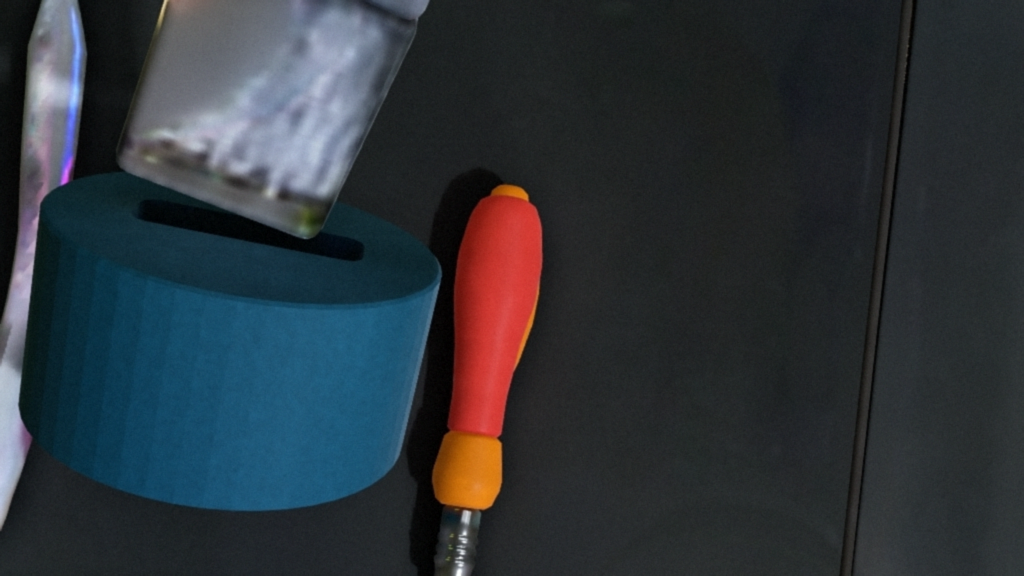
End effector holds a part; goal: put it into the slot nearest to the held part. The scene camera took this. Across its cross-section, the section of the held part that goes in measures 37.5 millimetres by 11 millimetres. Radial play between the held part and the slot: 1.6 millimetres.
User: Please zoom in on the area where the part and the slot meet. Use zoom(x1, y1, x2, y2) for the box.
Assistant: zoom(10, 0, 480, 470)
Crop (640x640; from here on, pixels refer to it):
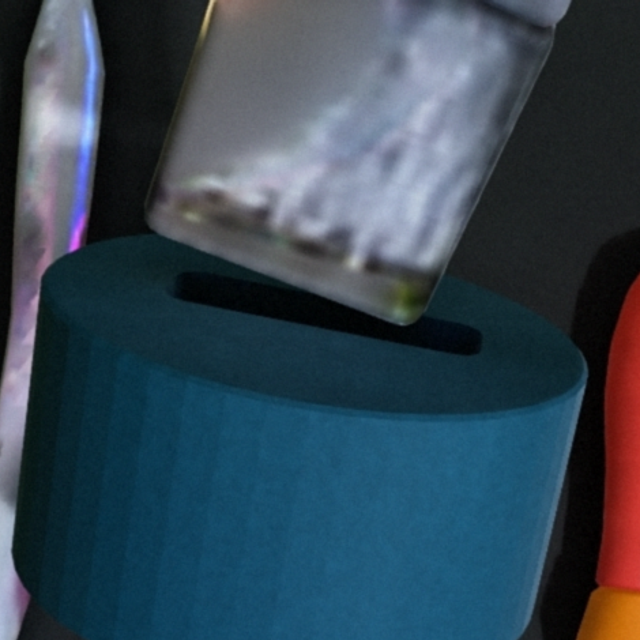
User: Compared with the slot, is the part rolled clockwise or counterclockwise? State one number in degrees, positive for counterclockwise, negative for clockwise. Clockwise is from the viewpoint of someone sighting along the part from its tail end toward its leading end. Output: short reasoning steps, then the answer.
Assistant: Across its leading end, its midline runs from (147, 215) to (412, 319)
Matched to the slot, that would run from (148, 214) to (412, 321)
So it's rolled about 1° counterclockwise
So: 1
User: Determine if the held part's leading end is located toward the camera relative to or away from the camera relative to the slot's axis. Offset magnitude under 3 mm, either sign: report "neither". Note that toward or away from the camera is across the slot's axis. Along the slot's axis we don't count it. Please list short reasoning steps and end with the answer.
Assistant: Leading end at (283, 268), slot at (329, 312)
Gap along the axis ≈ 4.2 mm
Pushed straight in, it lands at (278, 299)
Its miss has a component of 4.5 px away from the camera
Scale that way ≈ 2.23 px/mm
Offset = 4.5 / 2.23 = 2.0 mm
So: neither
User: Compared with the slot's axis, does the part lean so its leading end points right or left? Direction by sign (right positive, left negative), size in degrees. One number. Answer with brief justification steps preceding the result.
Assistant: Leading end at (283, 268)
30 mm back along its center line: (361, 72)
If it were straight, that would be at (320, 41)
The difference has a component of 46.2 px right
At about 8.43 px/mm, that's 46.2 / 8.43 = 5.5 mm
Its tail end leans asin(5.5 / 30) = 11° that way, so its leading end points left
So: -11
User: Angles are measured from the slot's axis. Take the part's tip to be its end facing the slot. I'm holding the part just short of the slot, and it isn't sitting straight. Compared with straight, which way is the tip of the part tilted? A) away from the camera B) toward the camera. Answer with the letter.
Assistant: A
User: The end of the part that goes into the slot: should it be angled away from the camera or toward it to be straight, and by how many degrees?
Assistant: Toward the camera, 16°
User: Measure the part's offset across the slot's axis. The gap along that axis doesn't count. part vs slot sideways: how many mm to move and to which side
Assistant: 6.7 mm, right
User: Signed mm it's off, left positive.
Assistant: 6.7 mm
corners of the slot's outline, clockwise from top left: (183, 267), (483, 328), (480, 359), (158, 295)
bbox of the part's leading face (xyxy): [142, 203, 414, 332]
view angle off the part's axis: 59 degrees
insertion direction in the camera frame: [-0.24, 0.92, 0.30]
